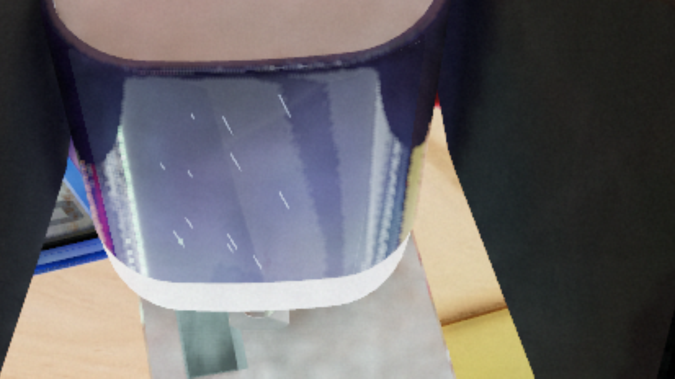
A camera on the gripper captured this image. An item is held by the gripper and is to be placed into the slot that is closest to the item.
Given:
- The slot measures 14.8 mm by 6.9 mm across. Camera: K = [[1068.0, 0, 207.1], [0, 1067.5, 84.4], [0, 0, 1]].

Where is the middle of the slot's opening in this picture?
[205, 309]

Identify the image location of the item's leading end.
[257, 273]

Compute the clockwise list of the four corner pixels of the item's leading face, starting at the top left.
[229, 221], [282, 219], [288, 330], [231, 332]

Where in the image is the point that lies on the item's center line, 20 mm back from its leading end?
[253, 167]

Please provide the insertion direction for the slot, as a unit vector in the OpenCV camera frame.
[-0.02, 0.49, 0.87]

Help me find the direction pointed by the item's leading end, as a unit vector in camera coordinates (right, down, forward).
[0.06, 0.65, 0.76]

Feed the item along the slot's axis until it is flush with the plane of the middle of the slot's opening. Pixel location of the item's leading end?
[255, 286]

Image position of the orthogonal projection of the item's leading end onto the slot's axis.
[206, 297]

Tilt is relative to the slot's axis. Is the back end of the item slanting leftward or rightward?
It slants leftward.

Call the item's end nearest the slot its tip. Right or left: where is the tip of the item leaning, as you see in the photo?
right

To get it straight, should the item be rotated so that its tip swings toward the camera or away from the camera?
Away from the camera

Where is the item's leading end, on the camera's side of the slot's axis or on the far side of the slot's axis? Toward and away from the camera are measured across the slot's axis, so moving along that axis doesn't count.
far side

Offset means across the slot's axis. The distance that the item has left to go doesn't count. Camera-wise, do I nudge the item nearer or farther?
nearer

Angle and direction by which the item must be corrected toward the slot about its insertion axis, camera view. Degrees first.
10° counterclockwise

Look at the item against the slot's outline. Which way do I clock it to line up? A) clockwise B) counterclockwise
B

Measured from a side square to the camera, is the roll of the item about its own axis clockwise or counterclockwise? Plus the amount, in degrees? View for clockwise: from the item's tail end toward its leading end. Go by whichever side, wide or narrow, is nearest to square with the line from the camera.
1 degree clockwise
